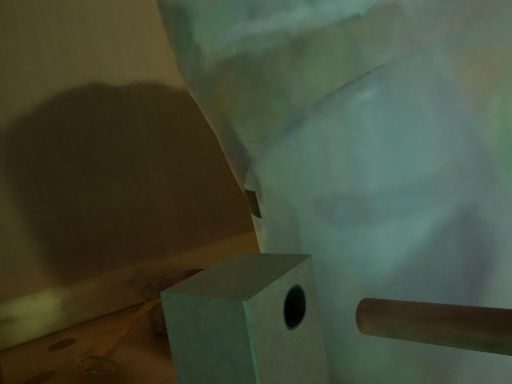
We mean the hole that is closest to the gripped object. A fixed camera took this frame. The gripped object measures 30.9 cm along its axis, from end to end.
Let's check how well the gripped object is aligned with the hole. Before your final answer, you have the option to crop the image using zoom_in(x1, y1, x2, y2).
zoom_in(232, 104, 512, 384)
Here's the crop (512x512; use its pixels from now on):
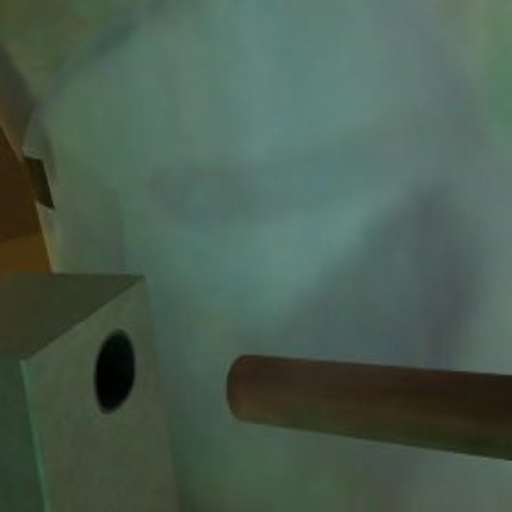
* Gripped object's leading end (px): x=231, y=387
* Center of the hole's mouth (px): x=115, y=372
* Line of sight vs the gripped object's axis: 70°
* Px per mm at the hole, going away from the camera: 2.6
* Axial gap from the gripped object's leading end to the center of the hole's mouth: 24 mm
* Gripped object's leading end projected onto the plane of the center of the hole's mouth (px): x=105, y=374

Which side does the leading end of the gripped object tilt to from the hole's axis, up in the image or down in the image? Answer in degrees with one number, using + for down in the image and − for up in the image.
+1

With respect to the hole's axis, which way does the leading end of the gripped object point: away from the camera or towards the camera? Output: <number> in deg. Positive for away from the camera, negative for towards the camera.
-1

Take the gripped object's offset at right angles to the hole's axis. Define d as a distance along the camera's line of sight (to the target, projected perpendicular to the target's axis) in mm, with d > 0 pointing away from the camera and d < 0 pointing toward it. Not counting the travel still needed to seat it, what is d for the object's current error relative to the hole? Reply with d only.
-4

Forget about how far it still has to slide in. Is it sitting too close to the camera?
Yes
